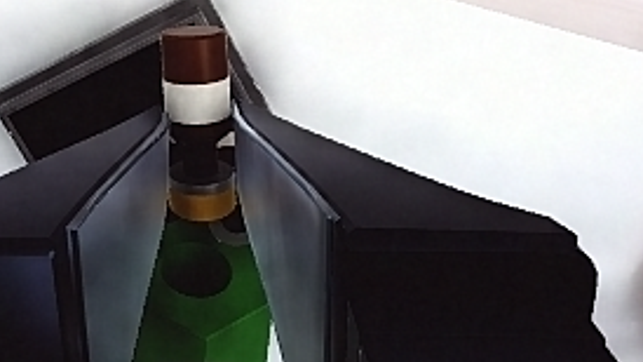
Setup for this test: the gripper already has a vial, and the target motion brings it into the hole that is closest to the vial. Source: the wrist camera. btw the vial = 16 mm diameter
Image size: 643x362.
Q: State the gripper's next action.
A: Tilt the vial's tail end 8 deg to the right and 9 deg nearer to the camera, pivoting on its leading end. Shift the vial 4.0 mm further from the camera. Then guide it straight in.
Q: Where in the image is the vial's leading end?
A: (202, 205)
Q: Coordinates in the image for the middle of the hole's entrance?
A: (195, 268)
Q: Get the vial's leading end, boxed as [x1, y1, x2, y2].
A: [170, 189, 236, 222]
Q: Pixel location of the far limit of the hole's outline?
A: (197, 242)
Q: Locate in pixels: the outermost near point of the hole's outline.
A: (192, 297)
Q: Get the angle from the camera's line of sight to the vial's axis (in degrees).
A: 64 deg
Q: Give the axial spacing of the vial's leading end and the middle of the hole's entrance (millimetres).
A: 21.2 mm
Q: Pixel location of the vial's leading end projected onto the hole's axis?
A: (201, 194)
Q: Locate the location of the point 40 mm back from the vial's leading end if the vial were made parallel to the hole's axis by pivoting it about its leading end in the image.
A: (215, 49)
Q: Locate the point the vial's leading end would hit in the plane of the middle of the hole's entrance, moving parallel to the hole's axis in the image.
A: (196, 280)
